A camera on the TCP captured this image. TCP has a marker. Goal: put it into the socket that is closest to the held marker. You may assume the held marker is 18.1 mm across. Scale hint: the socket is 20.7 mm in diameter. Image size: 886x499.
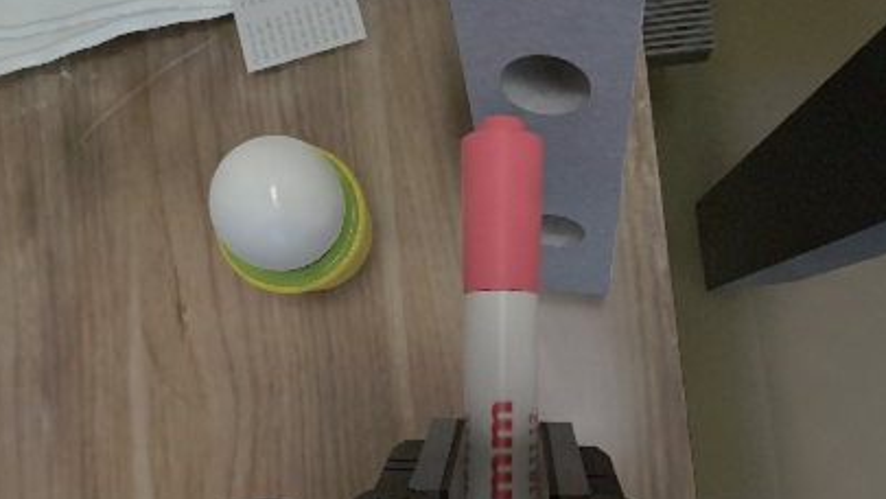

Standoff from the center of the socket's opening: 11.1 mm
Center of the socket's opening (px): (545, 86)
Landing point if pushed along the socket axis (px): (509, 81)
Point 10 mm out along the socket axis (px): (539, 123)
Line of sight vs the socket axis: 52 deg

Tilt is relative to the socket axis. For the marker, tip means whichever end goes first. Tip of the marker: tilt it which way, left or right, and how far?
9° to the right

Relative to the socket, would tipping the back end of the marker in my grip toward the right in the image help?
No
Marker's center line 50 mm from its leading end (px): (501, 348)
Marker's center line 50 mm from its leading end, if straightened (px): (464, 333)
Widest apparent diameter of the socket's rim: 92 px
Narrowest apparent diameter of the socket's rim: 59 px
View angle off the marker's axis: 70 deg
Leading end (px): (502, 122)

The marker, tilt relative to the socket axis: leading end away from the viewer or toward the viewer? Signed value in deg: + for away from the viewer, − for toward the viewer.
-15

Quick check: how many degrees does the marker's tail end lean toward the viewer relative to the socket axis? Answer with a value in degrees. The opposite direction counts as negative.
-15
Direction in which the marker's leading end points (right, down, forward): [0.00, -0.99, 0.11]
